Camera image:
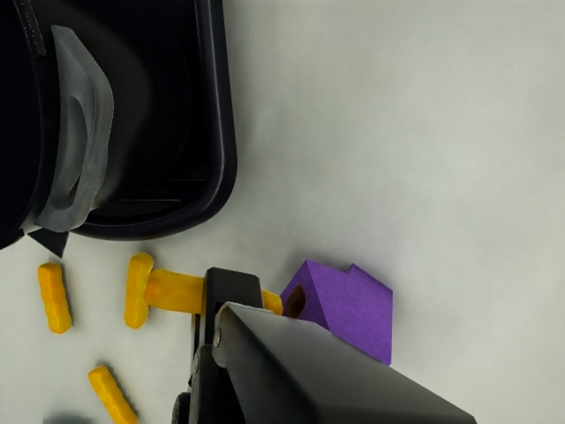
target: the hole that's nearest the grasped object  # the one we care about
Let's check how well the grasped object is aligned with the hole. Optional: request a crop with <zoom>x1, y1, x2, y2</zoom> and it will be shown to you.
<zoom>160, 210, 340, 390</zoom>
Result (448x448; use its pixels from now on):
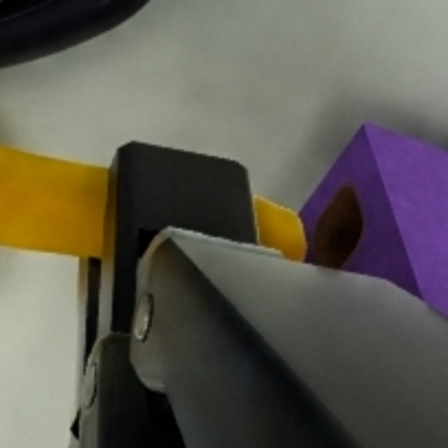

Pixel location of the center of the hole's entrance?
(336, 231)

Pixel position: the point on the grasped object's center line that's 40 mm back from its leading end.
(59, 205)

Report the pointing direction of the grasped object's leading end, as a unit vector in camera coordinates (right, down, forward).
[0.91, 0.27, 0.33]

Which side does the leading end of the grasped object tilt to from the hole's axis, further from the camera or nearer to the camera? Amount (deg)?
nearer, 5°

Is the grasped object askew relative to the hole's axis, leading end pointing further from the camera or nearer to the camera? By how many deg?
nearer, 5°

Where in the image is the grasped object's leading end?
(297, 252)

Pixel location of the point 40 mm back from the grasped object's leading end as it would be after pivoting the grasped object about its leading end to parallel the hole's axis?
(68, 187)

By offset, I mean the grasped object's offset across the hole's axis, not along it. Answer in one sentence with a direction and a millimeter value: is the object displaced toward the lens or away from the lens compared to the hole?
It is displaced 7 mm toward the lens.

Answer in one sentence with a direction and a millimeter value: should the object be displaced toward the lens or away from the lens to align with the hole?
It should be displaced 7 mm away from the lens.

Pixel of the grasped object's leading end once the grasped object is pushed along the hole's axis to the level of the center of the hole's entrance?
(349, 267)

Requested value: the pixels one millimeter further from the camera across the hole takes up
2.7

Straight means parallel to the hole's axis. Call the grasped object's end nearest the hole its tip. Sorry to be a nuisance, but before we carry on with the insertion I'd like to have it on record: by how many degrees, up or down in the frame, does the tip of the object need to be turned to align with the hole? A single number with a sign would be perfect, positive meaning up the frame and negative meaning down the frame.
-4°
